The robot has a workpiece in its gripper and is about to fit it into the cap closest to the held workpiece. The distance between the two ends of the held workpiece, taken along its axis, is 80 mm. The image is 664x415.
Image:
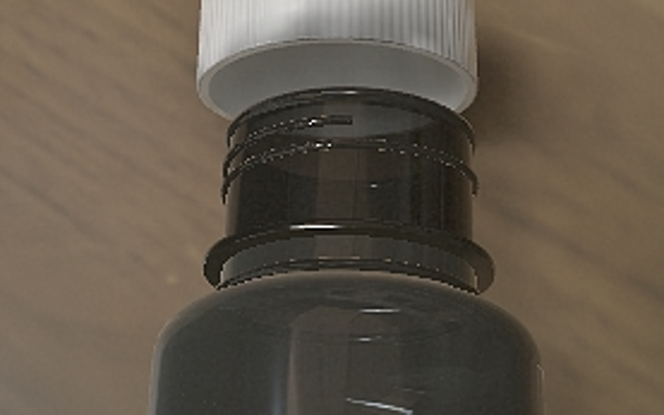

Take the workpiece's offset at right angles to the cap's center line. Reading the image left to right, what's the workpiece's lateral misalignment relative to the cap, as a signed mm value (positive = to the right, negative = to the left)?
+1.8 mm
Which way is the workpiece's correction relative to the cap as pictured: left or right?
Left
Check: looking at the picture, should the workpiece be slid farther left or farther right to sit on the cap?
Farther left
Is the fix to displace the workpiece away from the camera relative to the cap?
No
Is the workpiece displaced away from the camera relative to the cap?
Yes
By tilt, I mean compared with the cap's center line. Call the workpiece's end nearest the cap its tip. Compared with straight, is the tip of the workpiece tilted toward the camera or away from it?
The tip is tilted 4° away from the camera.
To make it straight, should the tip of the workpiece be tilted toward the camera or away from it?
The tip should be tilted 4° toward the camera.
